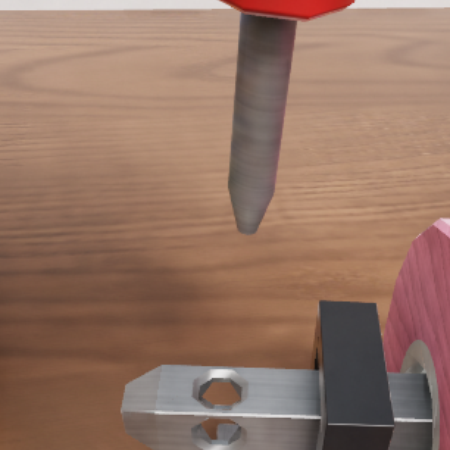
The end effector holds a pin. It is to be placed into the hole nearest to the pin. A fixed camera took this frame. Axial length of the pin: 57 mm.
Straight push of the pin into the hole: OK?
Not yet. Tilt the pin's rear end 4° to the left, pivoting on its leading end. Shift the pin 3.7 mm to the left and 2.3 mm further from the camera. Then slide it straight in.
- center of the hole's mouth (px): (220, 389)
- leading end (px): (246, 230)
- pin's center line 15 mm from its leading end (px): (258, 114)
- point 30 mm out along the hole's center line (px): (217, 230)
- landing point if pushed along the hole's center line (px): (243, 399)
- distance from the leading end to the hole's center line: 4.4 mm
